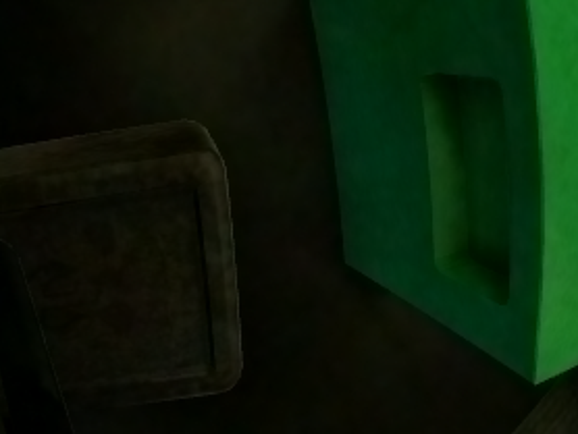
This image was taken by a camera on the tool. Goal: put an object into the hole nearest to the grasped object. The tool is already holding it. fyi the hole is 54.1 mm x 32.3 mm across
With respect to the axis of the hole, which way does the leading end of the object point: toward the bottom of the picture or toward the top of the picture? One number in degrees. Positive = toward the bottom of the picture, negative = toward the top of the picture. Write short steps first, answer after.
Leading end at (229, 249)
30 mm back along its center line: (85, 270)
If it were straight, that would be at (88, 285)
The difference has a component of 15.7 px toward the top of the picture
At about 4.94 px/mm, that's 15.7 / 4.94 = 3.2 mm
Its back end leans asin(3.2 / 30) = 6° that way, so its leading end points toward the bottom of the picture
Final answer: 6
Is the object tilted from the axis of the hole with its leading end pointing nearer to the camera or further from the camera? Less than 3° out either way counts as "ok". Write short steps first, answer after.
If it were straight, the object would be seen about 74° from end-on
It's seen about 84° from end-on
Its back end leans 84 - 74 = 10° further from the camera, so its leading end points nearer to the camera
Final answer: nearer
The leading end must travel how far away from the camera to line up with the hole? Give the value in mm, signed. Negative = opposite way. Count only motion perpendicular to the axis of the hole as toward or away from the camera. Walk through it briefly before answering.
Leading end at (229, 249), hole at (466, 185)
Gap along the axis ≈ 66.4 mm
Pushed straight in, it lands at (480, 182)
Its miss has a component of 13.9 px nearer to the camera
Scale that way ≈ 2.39 px/mm
Offset = 13.9 / 2.39 = 5.8 mm
Final answer: 5.8
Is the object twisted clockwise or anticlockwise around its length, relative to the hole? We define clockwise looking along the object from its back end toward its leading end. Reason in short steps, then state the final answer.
Across its leading end, its midline runs from (217, 136) to (237, 349)
Matched to the hole, that would run from (215, 134) to (239, 353)
So it's rolled about 5° clockwise
Final answer: clockwise
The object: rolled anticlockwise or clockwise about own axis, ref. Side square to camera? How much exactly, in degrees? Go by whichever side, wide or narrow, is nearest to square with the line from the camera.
24° clockwise
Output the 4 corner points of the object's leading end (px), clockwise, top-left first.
(207, 121), (229, 154), (248, 385), (228, 319)
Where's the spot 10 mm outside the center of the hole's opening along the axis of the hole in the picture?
(435, 194)
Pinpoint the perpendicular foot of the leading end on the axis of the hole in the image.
(222, 250)
